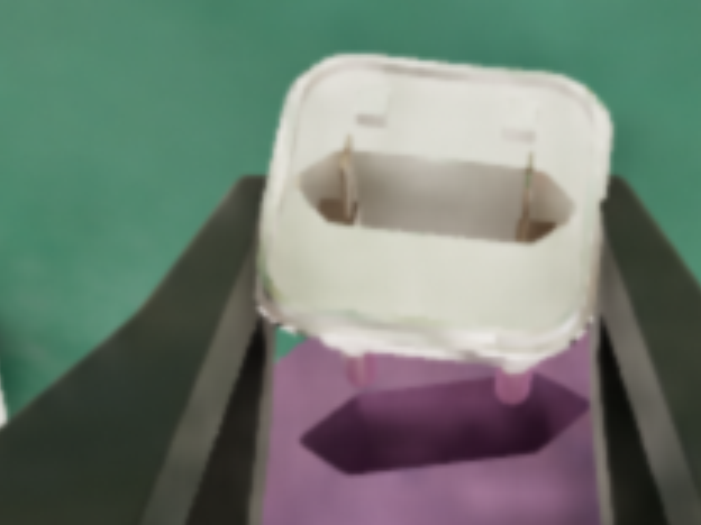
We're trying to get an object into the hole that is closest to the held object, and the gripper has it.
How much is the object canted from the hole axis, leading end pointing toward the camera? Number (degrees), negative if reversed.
-24
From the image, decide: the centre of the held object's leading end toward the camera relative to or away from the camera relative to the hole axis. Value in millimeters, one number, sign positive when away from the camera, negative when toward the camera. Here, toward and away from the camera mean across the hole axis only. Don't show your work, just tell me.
+0.7
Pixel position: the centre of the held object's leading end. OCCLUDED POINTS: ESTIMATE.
[436, 388]
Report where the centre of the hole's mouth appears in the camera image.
[443, 422]
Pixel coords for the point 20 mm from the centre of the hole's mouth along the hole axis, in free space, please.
[409, 289]
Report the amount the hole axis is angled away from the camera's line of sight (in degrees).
50
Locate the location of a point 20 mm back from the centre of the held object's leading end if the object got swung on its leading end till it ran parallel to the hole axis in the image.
[402, 252]
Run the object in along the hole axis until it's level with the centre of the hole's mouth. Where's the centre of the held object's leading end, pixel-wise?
[444, 418]
